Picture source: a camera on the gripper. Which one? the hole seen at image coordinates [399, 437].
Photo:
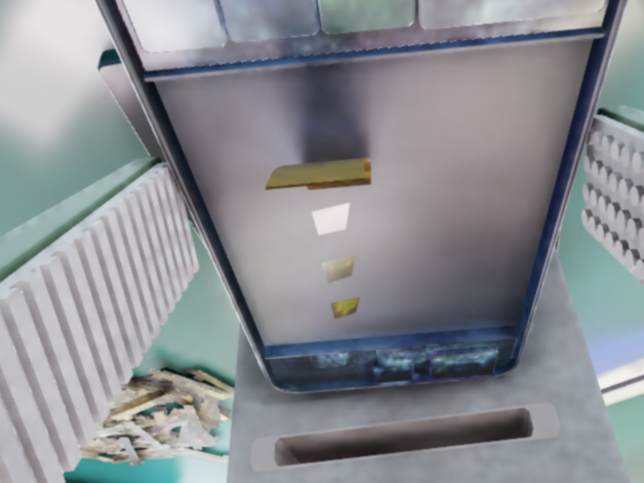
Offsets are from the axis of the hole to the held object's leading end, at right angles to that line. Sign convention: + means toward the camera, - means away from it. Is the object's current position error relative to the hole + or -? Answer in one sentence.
The error is -.
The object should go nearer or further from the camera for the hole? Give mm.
Nearer, 17.4 mm.
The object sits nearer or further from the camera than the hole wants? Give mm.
Further, 17.4 mm.
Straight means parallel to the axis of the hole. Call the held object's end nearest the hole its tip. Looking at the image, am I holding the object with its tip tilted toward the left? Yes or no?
Yes
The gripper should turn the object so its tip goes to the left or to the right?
So the tip goes to the right.
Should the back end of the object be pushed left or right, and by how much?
Left, 7°
